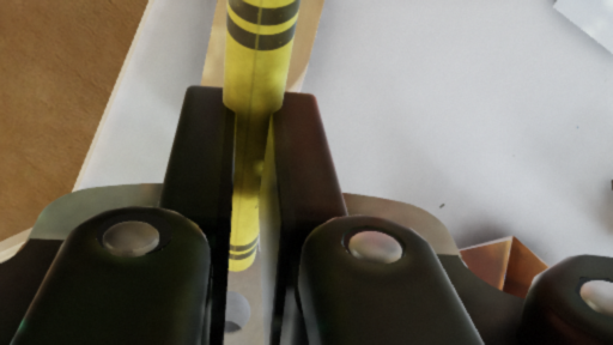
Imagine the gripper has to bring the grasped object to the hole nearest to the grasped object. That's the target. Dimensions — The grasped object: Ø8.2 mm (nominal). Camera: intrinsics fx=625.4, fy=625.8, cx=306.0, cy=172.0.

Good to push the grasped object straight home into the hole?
Not yet. Swing the grasped object's tail end 4° farther from the camera, pivoting on its leading end. Move the grasped object 2.1 mm closer to the camera. Then guide it straight in.
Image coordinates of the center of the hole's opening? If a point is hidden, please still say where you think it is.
(228, 311)
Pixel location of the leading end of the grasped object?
(235, 253)
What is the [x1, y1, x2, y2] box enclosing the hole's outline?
[206, 290, 250, 332]
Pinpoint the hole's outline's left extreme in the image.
(206, 309)
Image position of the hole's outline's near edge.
(226, 332)
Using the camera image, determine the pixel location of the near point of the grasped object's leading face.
(233, 272)
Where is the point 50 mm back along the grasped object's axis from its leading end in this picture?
(251, 107)
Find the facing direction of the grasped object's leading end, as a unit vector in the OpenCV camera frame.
[-0.14, 0.52, 0.84]
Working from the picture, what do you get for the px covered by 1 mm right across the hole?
4.2
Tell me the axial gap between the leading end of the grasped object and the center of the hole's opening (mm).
24.9 mm
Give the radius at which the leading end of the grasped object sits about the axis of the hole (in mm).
2.1 mm
